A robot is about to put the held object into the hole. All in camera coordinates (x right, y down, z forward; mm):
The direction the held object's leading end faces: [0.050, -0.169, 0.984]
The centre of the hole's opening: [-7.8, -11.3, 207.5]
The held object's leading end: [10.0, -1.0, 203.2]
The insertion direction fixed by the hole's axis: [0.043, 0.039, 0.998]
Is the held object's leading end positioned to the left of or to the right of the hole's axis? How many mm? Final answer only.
18.0 mm right
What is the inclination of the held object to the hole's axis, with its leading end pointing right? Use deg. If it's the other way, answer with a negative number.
0
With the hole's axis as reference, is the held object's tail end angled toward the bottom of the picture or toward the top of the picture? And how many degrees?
12° down
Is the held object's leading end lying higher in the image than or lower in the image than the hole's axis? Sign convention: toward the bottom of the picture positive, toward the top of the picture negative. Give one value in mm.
10.5
